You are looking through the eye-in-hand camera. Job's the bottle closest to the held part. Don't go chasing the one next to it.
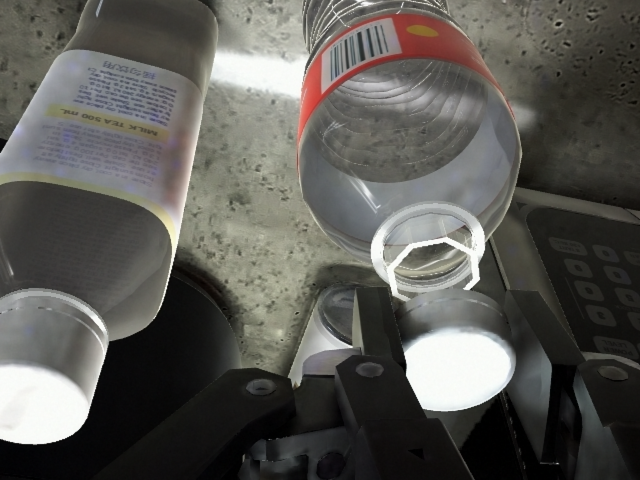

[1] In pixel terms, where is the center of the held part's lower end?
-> (445, 334)
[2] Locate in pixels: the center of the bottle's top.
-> (434, 274)
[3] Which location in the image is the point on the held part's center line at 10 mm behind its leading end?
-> (451, 367)
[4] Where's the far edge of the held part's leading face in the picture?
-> (454, 375)
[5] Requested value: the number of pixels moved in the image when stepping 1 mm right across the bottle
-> 4.2
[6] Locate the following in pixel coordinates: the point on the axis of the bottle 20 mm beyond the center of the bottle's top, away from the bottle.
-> (448, 334)
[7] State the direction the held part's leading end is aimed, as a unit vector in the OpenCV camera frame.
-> [-0.01, -0.61, 0.79]
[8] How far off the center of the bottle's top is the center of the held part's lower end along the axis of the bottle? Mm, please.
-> 18 mm
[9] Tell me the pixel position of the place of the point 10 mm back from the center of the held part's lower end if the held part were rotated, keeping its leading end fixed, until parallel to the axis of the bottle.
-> (452, 367)
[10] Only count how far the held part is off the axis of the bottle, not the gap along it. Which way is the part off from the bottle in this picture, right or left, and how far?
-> Left, 1 mm
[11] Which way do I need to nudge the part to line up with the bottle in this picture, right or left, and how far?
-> Right, 1 mm
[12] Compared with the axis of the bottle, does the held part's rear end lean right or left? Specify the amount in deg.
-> Left, 1°
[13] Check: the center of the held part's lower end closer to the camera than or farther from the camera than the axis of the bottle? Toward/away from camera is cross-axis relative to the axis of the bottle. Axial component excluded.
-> Farther
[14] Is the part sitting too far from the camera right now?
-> Yes
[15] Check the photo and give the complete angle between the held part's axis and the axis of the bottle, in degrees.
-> 1°
